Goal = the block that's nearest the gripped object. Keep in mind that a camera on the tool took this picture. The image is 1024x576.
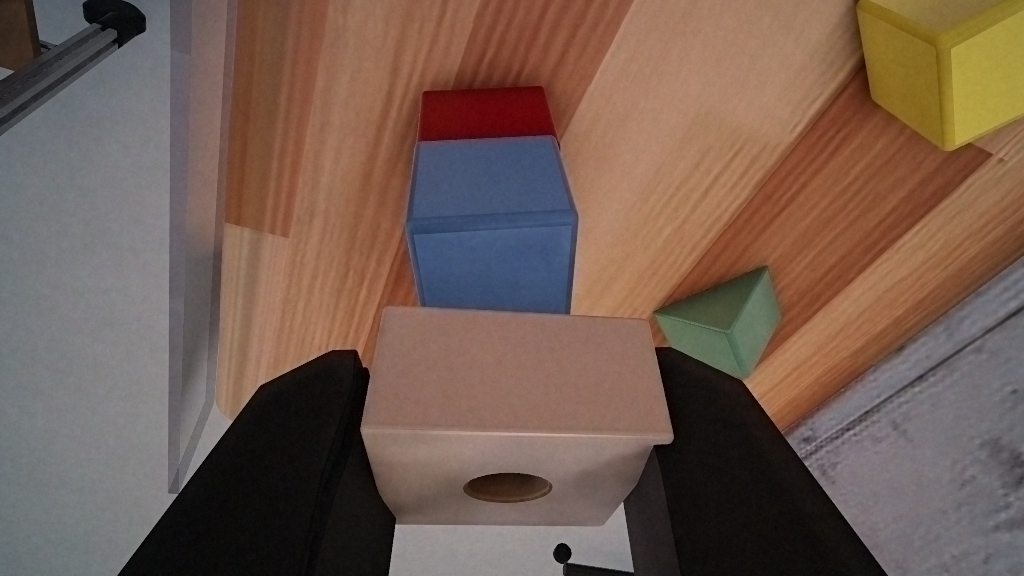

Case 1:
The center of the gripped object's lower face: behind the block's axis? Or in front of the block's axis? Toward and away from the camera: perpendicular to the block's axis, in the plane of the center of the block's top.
in front
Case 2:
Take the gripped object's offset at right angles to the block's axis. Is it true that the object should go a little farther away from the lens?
Yes
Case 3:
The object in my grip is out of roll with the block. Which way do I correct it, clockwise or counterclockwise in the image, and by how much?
Counterclockwise, by 6°.
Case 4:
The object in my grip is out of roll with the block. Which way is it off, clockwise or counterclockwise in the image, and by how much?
Clockwise, by 6°.
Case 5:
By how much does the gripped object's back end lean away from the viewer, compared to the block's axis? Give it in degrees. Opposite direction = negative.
8
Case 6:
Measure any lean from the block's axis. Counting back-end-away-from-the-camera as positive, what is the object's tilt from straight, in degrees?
8 degrees
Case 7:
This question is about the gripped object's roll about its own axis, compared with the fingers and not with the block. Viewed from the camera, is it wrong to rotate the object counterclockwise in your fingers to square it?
No
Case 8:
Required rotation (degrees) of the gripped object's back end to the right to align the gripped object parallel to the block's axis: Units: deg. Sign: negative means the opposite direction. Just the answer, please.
4
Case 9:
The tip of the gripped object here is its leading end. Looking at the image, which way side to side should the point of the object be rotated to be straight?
Left
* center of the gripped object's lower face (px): [506, 377]
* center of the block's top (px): [498, 347]
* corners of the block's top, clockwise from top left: [402, 225], [581, 215], [562, 426], [443, 436]
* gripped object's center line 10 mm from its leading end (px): [507, 452]
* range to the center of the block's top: 10.1 cm
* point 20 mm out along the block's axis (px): [506, 440]
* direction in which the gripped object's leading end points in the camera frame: [-0.02, -0.77, 0.63]
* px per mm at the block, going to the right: 5.2
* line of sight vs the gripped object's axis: 60°
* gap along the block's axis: 24.1 mm
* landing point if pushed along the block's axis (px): [496, 258]
